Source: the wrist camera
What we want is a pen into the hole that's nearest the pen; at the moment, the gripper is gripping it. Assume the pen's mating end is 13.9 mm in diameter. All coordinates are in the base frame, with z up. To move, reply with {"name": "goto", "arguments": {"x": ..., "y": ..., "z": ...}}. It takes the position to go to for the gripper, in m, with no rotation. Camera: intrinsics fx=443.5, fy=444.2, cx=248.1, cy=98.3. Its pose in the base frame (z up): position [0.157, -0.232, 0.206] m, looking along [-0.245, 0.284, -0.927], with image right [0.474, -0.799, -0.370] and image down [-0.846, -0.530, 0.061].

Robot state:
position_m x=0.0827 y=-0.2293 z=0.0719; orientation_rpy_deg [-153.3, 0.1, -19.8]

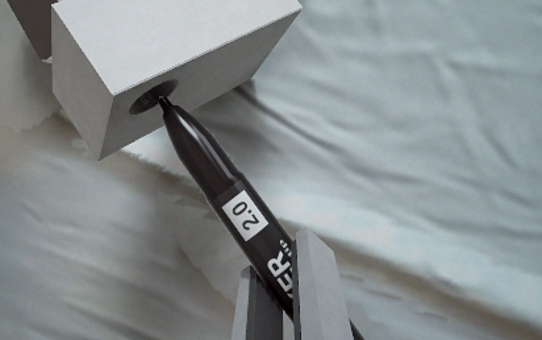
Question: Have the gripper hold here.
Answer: {"name": "goto", "arguments": {"x": 0.0827, "y": -0.2293, "z": 0.0719}}
